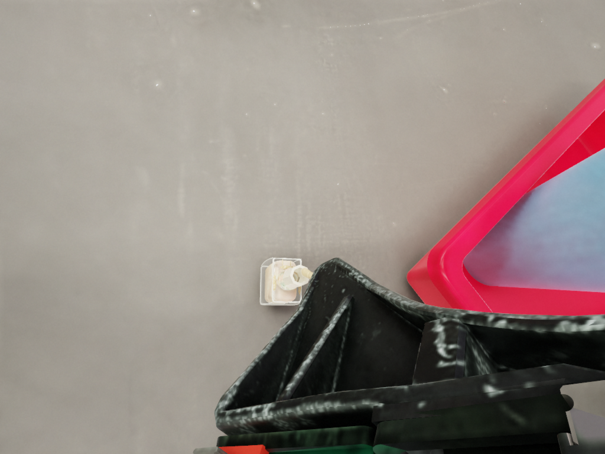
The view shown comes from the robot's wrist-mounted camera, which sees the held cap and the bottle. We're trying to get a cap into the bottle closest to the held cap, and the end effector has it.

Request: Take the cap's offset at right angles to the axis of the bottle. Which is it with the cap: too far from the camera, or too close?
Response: Too far from the camera, 1 mm.
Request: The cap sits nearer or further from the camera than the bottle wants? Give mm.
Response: Further, 1 mm.
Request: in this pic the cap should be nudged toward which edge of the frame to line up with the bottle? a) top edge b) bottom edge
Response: b
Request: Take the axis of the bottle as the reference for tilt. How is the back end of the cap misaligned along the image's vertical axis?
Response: Tilted down
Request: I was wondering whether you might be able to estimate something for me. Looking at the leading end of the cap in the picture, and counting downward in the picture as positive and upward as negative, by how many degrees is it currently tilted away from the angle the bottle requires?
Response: -21°
